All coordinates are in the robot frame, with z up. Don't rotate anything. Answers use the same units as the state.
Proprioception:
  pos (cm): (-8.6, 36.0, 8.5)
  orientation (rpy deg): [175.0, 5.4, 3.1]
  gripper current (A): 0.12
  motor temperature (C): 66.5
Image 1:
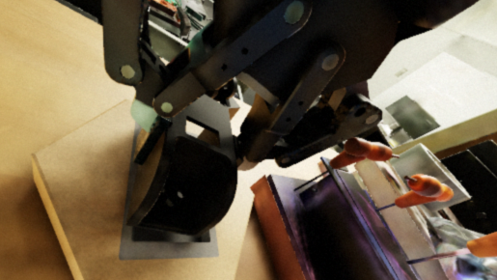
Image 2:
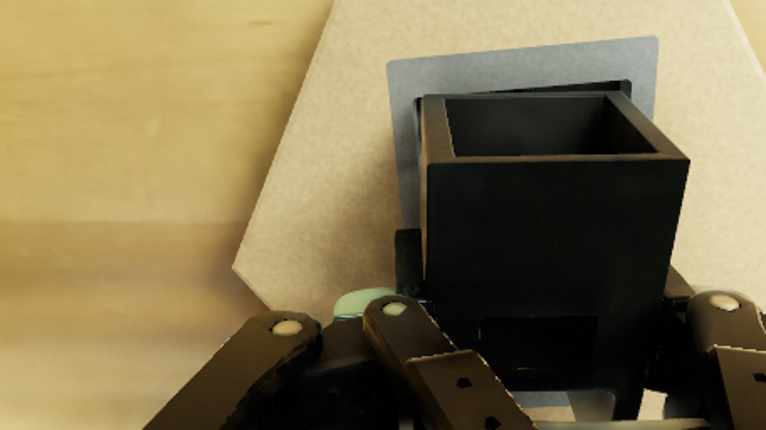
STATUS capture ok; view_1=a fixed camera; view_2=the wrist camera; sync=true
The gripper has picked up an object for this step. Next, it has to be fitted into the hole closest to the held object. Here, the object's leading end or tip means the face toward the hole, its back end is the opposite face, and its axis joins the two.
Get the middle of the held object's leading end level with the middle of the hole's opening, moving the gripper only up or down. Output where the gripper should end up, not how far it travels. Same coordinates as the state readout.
(-8.6, 36.0, 8.2)
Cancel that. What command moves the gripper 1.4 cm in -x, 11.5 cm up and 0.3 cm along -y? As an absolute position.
(-10.0, 35.7, 20.0)
